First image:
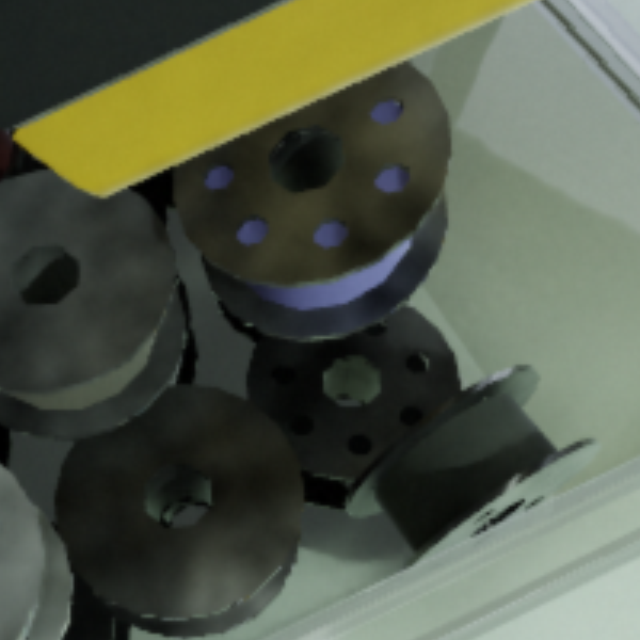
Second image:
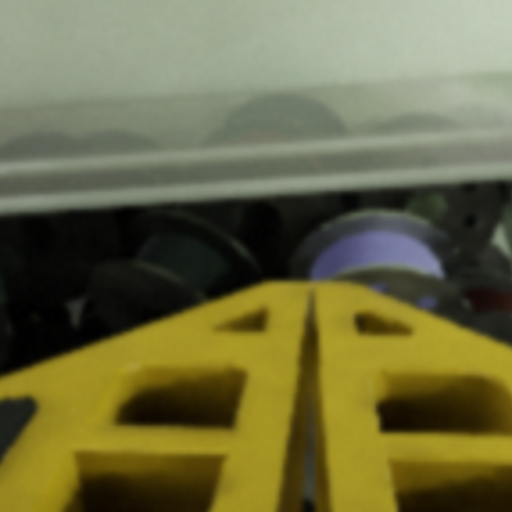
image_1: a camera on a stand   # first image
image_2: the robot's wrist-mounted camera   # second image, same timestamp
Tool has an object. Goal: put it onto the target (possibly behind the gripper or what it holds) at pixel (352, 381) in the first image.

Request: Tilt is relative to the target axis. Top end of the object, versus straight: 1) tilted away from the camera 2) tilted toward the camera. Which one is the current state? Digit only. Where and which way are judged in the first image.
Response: 2
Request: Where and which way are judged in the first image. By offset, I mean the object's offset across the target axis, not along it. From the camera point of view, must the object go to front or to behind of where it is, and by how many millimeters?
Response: To front, 6 mm
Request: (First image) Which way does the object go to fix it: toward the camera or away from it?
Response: Toward the camera, 6 mm.
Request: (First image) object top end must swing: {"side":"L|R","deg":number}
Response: {"side":"R","deg":9}
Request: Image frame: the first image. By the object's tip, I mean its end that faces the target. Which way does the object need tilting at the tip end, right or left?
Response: Left
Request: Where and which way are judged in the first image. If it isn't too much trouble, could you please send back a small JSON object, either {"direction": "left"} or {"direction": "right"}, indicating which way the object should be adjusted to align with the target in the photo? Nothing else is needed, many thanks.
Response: {"direction": "right"}
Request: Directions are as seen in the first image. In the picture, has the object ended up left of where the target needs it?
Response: Yes
